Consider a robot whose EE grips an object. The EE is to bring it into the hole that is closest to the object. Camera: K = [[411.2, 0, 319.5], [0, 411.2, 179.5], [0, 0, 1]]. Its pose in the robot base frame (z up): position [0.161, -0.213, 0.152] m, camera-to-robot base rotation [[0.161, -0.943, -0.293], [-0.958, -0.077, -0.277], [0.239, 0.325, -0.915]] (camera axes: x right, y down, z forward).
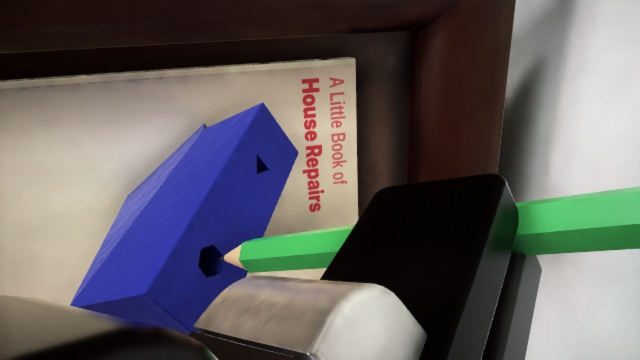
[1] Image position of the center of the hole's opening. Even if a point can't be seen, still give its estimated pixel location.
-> [211, 261]
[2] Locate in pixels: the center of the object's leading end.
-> [220, 258]
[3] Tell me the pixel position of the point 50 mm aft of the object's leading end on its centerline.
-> [407, 239]
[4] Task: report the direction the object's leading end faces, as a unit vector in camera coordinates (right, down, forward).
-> [-0.77, 0.18, 0.61]
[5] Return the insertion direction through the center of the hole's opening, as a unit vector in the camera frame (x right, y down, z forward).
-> [-0.84, 0.26, 0.48]
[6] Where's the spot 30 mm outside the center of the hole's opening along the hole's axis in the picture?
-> [310, 239]
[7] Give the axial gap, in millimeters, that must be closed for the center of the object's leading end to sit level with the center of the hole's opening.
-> 5 mm
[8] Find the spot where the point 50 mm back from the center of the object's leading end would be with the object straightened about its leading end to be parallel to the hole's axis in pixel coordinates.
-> [417, 213]
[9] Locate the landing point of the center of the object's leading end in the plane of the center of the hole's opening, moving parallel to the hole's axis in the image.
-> [206, 261]
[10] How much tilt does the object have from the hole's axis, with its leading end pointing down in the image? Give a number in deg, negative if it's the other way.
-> -5
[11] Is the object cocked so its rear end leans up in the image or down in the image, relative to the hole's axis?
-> down
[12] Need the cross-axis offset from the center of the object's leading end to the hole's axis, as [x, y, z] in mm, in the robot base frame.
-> [-0.5, -1.3, -1.0]
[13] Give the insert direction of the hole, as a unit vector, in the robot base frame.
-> [-0.52, 0.65, -0.56]
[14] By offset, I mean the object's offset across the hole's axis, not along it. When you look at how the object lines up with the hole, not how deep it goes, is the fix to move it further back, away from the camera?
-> Yes
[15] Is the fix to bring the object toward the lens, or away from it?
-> Away from the lens, 2 mm.
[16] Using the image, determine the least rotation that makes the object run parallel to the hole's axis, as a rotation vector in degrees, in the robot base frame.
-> [8, 5, -1]
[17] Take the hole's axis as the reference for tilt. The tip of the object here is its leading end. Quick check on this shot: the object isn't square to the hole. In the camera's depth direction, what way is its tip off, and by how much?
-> Away from the camera, 8°
